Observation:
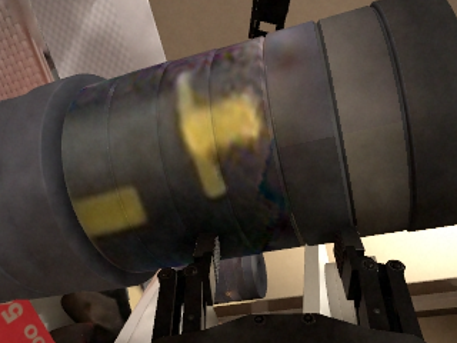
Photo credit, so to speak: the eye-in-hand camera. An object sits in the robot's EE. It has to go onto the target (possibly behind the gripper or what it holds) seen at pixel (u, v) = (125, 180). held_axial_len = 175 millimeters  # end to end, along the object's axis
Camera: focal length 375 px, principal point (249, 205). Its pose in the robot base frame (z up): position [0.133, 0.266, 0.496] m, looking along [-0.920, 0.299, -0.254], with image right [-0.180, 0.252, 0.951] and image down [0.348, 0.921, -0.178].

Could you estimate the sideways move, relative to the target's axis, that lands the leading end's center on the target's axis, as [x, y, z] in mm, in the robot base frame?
[0.6, 0.3, 0.0]
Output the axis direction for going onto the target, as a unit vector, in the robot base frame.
[0.00, 0.00, -1.00]
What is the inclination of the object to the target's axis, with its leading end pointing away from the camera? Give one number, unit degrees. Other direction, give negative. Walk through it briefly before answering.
If it were straight, the object would be seen about 59° from end-on
It's seen about 60° from end-on
Its tail end leans 60 - 59 = 1° farther from the camera, so its leading end points closer to the camera
So: -1
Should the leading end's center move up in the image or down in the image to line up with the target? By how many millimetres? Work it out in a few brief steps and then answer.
Leading end at (128, 179), target at (125, 180)
Gap along the axis ≈ 1.8 mm
Pushed straight on, it lands at (126, 179)
Its miss has a component of 0.6 px up in the image
Scale that way ≈ 1.66 px/mm
Offset = 0.6 / 1.66 = 0.4 mm
So: 0.4 mm down
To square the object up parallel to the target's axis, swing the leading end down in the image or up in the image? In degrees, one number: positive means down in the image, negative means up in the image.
0
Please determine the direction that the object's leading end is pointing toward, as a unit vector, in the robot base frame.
[0.02, -0.01, -1.00]
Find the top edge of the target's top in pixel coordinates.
(97, 74)
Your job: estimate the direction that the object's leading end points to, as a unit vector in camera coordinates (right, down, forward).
[-0.96, 0.18, 0.23]
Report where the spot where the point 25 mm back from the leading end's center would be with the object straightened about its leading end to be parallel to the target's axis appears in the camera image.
(165, 170)
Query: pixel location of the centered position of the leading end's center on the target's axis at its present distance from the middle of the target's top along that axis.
(128, 179)
